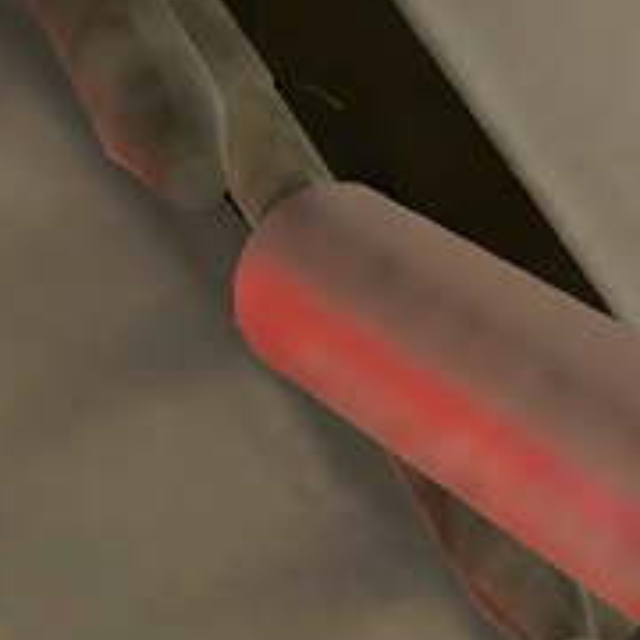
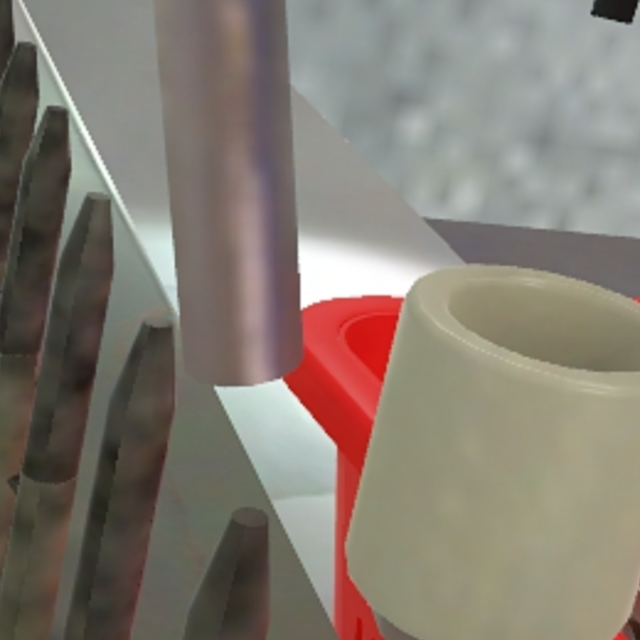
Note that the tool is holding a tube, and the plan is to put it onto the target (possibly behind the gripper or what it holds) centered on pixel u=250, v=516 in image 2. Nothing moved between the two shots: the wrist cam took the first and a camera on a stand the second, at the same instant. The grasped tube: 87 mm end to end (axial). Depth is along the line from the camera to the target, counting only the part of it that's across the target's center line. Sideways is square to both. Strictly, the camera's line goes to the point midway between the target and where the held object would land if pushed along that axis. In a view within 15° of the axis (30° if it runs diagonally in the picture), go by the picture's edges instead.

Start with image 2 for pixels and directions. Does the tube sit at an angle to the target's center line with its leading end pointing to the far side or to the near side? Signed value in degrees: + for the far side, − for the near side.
3
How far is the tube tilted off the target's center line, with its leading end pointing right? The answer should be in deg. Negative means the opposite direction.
14
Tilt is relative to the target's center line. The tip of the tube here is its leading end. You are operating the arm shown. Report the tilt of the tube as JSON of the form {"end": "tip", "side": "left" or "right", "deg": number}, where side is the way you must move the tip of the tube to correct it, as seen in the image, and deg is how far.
{"end": "tip", "side": "left", "deg": 14}
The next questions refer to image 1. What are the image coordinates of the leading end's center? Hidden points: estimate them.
[326, 279]
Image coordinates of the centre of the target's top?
[196, 182]
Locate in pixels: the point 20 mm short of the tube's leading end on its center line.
[497, 385]
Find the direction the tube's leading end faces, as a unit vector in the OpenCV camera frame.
[-0.56, -0.24, 0.80]
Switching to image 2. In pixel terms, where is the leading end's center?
[244, 359]
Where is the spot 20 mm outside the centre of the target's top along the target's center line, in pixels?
[287, 349]
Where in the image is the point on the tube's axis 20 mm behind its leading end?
[231, 179]
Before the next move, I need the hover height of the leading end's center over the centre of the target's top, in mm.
17.9
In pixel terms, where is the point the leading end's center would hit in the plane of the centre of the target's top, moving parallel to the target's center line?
[212, 510]
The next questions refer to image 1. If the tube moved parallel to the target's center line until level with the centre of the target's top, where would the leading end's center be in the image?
[256, 164]
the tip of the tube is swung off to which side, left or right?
left
